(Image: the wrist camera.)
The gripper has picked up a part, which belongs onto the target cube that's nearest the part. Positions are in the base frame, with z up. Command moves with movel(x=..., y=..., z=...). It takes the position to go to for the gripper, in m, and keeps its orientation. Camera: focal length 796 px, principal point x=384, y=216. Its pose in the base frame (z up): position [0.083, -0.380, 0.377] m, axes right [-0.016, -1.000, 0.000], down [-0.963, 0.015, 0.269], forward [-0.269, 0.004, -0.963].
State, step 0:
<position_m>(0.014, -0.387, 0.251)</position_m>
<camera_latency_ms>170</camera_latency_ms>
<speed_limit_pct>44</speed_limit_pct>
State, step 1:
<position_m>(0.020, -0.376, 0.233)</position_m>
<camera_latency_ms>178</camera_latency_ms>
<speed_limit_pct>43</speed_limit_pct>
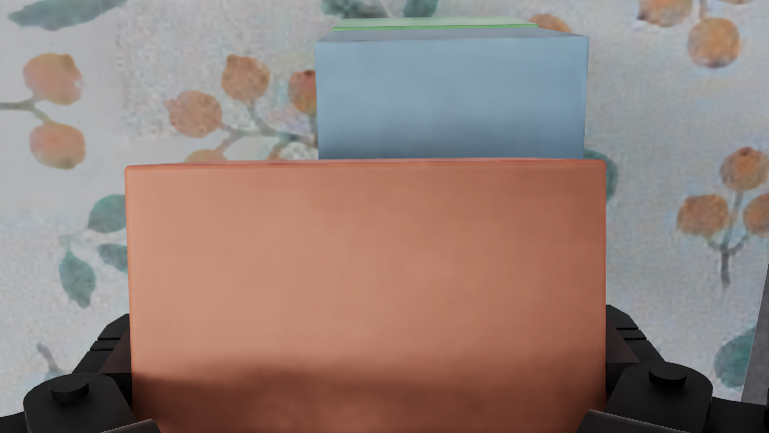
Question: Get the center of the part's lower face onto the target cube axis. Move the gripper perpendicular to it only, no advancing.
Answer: movel(x=0.045, y=-0.397, z=0.233)
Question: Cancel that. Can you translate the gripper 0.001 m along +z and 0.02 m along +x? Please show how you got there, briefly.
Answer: Now at (0.020, -0.376, 0.233)
Move by (0.020, 0.000, 0.001)
x: 0.020 + 0.020 = 0.040
y: -0.376 + 0.000 = -0.376
z: 0.233 + 0.001 = 0.234
Answer: movel(x=0.040, y=-0.376, z=0.234)
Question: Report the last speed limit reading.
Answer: 43%
